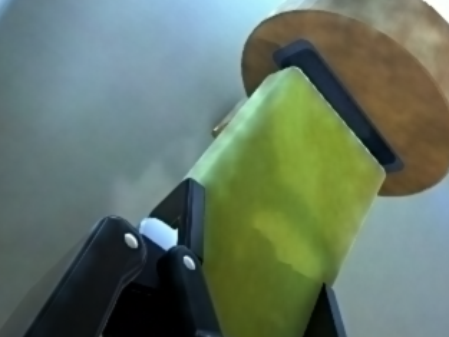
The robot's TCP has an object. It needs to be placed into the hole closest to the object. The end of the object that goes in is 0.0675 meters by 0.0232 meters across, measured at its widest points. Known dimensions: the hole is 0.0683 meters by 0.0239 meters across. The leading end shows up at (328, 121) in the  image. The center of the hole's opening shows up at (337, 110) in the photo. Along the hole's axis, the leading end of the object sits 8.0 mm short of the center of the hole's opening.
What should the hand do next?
Tilt the object's tail end 5° nearer to the camera, pivoting on its leading end. Then guide it straight in.

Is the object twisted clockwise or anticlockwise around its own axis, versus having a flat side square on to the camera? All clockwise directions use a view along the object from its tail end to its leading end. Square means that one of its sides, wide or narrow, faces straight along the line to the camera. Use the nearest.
Clockwise
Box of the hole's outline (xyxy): [277, 45, 399, 169]
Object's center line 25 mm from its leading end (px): (302, 164)
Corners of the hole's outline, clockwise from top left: (277, 61), (310, 45), (399, 162), (361, 169)
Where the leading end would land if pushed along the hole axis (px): (336, 110)
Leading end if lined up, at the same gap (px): (329, 122)
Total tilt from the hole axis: 5°
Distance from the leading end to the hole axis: 0.4 mm
